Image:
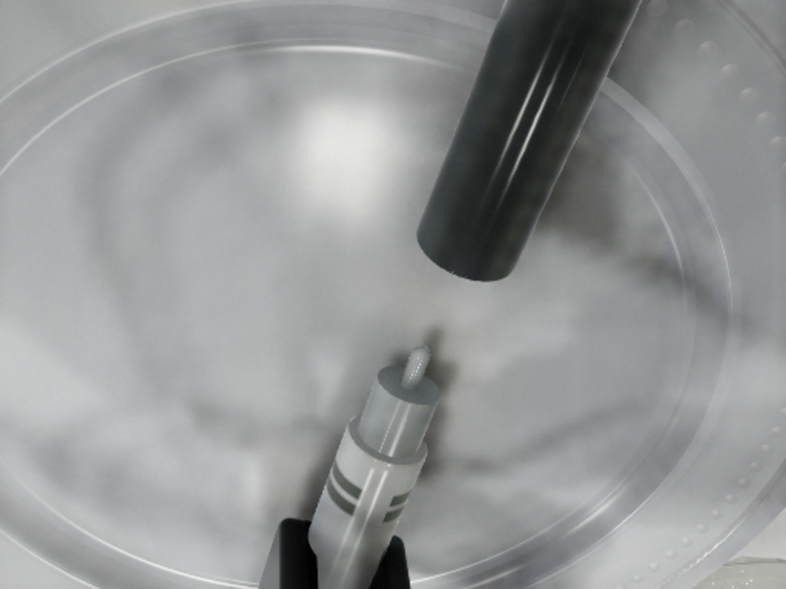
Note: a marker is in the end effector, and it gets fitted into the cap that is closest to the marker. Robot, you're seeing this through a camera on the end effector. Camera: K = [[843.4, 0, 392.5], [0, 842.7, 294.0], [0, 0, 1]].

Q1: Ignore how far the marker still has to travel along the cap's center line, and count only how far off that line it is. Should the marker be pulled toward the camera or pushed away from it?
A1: pulled

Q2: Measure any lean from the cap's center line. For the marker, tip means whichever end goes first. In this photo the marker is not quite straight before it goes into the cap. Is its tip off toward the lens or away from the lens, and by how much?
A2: Away from the lens, 15°

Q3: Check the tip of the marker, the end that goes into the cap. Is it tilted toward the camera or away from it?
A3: Away from it
